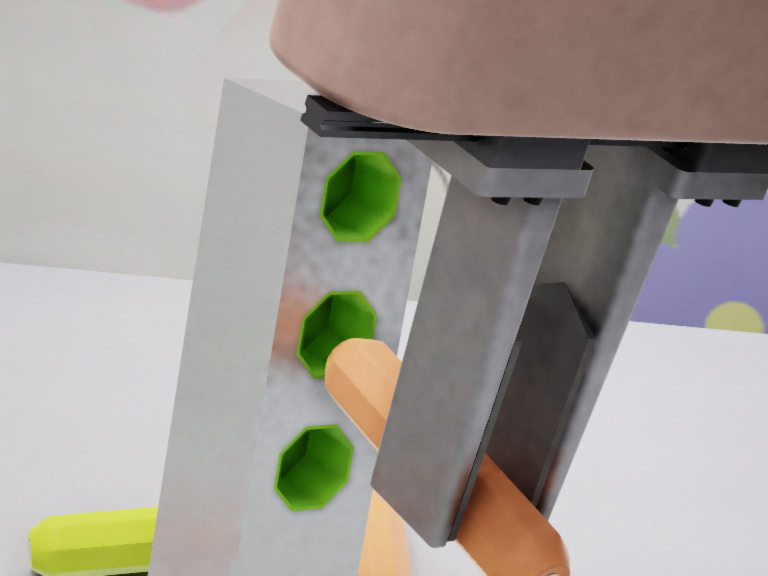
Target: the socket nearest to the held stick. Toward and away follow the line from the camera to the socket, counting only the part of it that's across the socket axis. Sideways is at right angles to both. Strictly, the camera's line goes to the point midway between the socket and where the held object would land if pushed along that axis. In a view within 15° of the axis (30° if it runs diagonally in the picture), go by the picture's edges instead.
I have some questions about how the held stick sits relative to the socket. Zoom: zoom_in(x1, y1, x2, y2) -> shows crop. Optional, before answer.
zoom_in(230, 280, 430, 480)
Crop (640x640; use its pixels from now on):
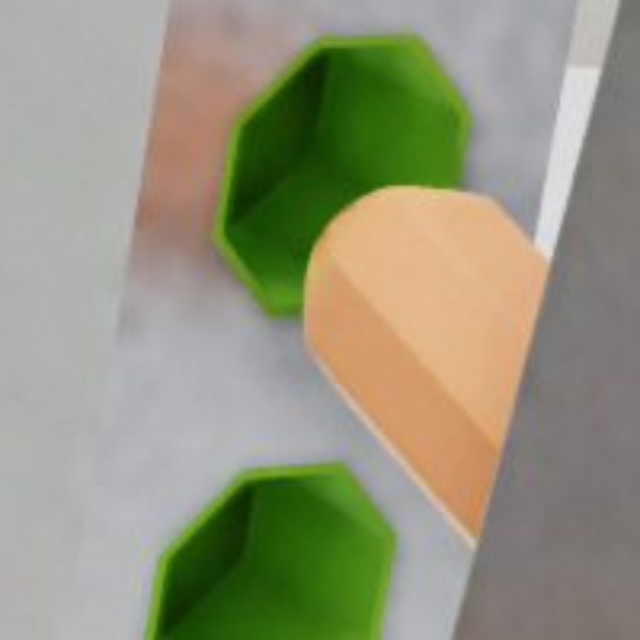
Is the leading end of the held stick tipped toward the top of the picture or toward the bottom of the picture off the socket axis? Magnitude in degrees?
Up, 13°
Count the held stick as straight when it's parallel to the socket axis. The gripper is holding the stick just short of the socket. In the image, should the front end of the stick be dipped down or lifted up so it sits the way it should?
down
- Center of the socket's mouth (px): (343, 175)
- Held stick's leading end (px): (372, 248)
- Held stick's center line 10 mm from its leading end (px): (441, 325)
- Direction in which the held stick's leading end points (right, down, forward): [-0.51, -0.54, 0.67]
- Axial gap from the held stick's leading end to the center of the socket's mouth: 6.1 mm
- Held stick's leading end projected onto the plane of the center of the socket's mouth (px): (325, 220)
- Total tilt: 15°
